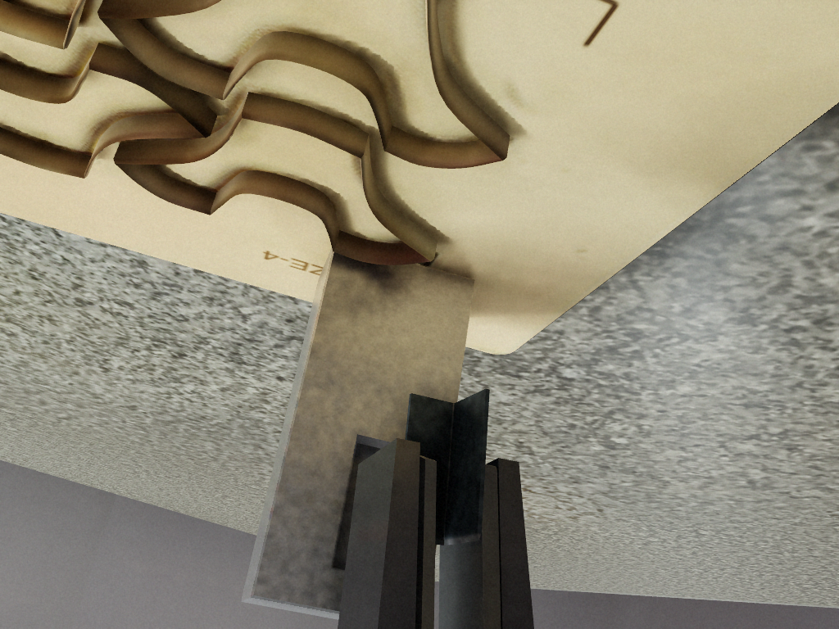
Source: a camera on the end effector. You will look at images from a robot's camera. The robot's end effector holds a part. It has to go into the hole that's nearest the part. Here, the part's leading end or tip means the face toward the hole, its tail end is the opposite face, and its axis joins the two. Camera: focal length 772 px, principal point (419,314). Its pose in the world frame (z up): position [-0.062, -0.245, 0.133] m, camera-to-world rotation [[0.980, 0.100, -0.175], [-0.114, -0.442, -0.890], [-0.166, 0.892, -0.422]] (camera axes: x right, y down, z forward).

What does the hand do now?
Tilt the part's tail end 9.5° left, pivoting on its leading end. Roll it 4.2° clockwise, as seen from its tail end. Shift the part 1.2 mm down in the image. Then guide it straight in.
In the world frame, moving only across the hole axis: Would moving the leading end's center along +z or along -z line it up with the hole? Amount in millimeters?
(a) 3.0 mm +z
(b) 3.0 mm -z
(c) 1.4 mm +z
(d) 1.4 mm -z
c
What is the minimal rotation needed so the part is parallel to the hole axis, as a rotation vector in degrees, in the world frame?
[0, 0, 10]
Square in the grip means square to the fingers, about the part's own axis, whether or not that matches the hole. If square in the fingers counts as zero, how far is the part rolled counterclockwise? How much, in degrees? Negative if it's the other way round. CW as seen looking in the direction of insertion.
-0.7
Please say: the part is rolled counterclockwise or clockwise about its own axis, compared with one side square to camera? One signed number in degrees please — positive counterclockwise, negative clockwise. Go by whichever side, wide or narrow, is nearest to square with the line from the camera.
-26.4
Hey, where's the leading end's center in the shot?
(427,468)
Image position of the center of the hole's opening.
(373,504)
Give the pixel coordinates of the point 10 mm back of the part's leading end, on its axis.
(454,458)
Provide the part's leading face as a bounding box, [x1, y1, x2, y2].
[395, 394, 455, 546]
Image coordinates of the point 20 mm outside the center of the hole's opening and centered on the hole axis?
(398,489)
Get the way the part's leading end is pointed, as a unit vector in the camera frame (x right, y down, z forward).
[-0.44, 0.32, 0.84]
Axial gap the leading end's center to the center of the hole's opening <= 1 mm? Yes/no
no
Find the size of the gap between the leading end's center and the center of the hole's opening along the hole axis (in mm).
34.9 mm
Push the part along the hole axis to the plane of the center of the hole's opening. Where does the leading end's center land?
(378,499)
